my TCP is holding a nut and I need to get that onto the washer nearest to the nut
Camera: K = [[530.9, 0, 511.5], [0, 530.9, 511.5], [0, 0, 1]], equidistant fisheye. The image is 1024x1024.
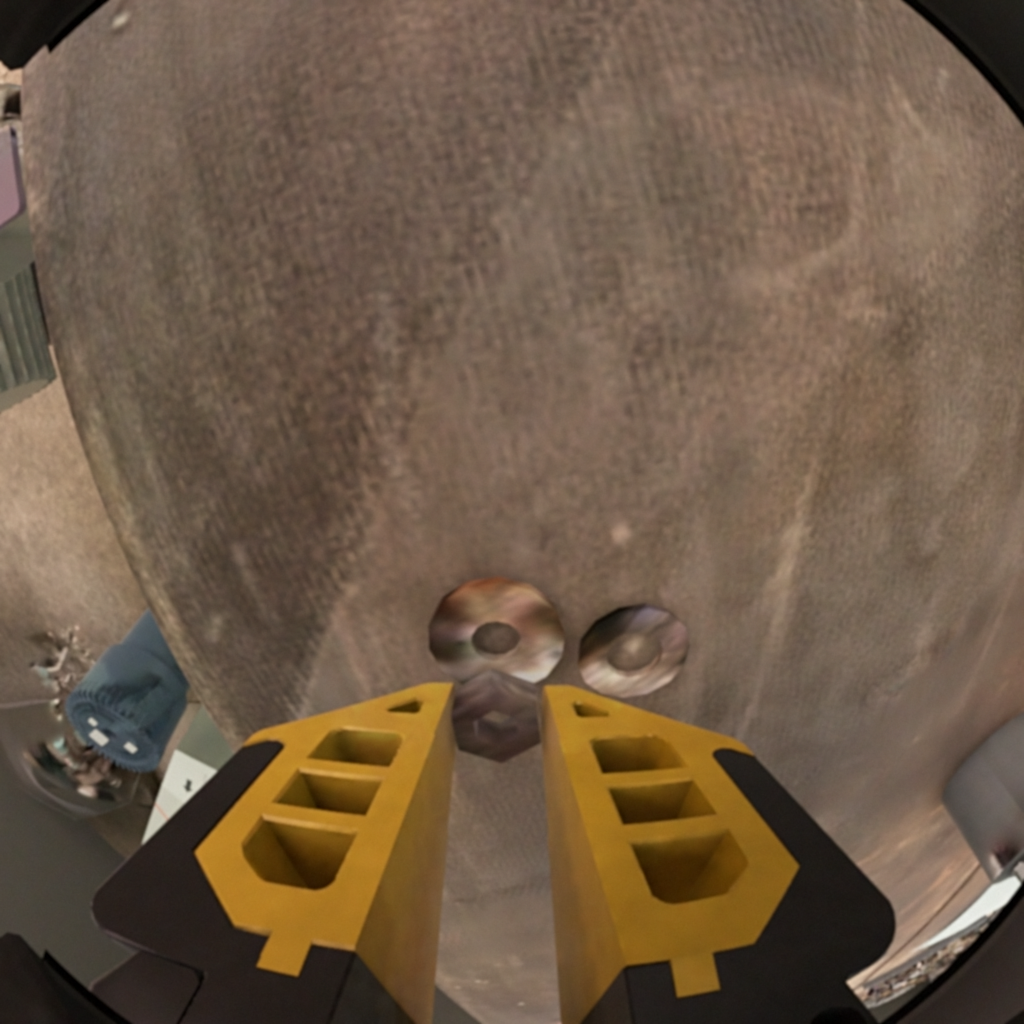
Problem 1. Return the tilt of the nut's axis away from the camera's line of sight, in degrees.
39°
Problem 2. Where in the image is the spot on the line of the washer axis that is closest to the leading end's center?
(496, 704)
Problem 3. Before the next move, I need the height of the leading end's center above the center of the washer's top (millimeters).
20 mm
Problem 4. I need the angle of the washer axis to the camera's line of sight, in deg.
37°
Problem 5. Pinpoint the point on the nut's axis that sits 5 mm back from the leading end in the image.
(496, 722)
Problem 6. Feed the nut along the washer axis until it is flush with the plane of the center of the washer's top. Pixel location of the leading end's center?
(496, 643)
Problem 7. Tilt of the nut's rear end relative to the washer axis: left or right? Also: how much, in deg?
left, 1°
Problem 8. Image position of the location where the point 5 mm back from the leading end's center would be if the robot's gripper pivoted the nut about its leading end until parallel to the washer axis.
(497, 724)
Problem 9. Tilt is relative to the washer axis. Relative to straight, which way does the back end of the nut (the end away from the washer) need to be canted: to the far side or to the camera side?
Far side
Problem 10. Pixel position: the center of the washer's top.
(496, 641)
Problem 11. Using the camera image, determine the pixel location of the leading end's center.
(496, 705)
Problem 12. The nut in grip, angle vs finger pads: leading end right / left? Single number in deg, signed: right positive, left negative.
0
